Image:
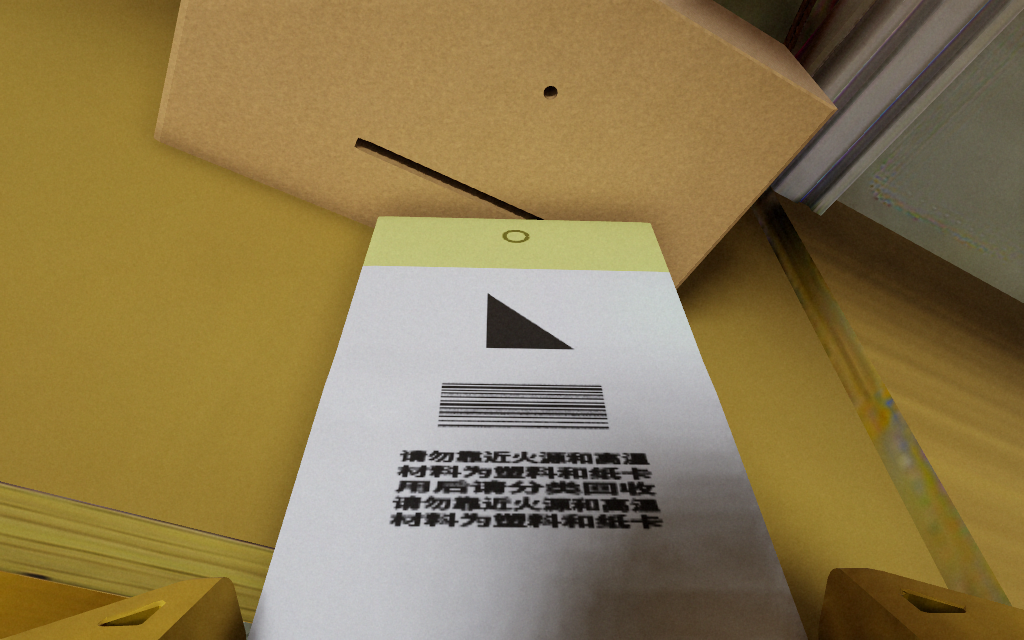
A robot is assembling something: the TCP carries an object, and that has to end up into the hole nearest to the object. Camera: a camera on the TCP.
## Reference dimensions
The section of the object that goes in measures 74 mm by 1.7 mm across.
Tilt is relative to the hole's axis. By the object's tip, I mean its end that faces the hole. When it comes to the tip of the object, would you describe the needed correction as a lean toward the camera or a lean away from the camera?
Toward

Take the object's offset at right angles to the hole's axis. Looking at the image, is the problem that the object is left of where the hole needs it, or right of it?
It's right of it.

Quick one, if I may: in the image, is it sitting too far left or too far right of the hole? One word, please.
right

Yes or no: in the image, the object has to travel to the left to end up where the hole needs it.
Yes

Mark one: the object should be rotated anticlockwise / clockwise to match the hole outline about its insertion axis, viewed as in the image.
clockwise

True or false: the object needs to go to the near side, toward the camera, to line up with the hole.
True
